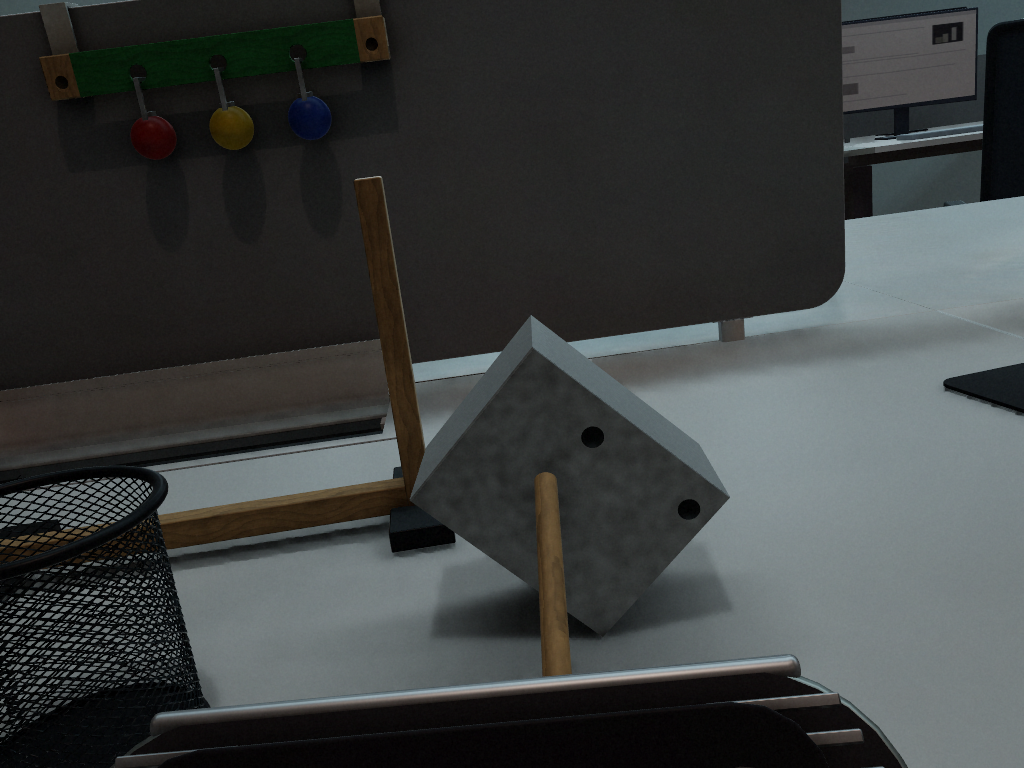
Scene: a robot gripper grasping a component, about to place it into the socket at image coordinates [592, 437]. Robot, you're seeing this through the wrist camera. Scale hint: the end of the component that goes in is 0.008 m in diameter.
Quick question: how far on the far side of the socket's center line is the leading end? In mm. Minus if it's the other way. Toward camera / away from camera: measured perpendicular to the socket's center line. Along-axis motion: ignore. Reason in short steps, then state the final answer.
Leading end at (545, 479), socket at (592, 437)
Gap along the axis ≈ 30.2 mm
Pushed straight in, it lands at (543, 449)
Its miss has a component of 5.4 px away from the camera
Scale that way ≈ 2.46 px/mm
Offset = 5.4 / 2.46 = 2.2 mm
Answer: 2.2

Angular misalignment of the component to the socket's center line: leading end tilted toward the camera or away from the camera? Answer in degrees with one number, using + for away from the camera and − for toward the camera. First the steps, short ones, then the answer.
Leading end at (545, 479)
50 mm back along its center line: (551, 583)
If it were straight, that would be at (549, 542)
The difference has a component of 44.9 px away from the camera
At about 3.04 px/mm, that's 44.9 / 3.04 = 14.8 mm
Its back end leans asin(14.8 / 50) = 17° that way, so its leading end points toward the camera
Answer: -17

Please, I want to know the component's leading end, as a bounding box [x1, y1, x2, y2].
[534, 470, 556, 487]
